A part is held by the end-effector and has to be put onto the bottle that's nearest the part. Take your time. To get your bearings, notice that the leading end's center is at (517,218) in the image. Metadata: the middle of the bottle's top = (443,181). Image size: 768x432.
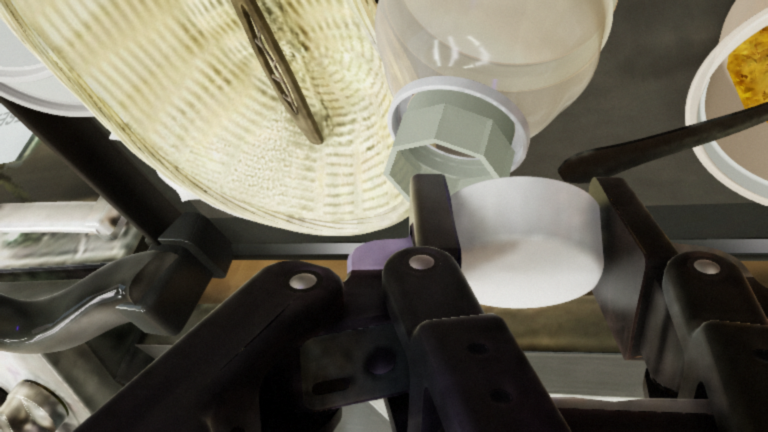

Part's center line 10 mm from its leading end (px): (518,260)
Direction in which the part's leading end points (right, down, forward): [0.06, -0.87, 0.48]
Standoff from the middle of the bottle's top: 9.0 mm
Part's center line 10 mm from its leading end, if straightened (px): (509,257)
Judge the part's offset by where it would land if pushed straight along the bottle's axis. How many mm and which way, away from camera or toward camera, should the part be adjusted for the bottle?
5.7 mm away from the camera.
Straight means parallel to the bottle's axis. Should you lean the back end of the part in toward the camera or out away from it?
toward
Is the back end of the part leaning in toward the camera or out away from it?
away
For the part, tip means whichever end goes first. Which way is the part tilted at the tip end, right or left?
Left
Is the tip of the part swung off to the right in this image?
No.
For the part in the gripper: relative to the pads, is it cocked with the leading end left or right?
Right
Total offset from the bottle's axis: 18.5 mm
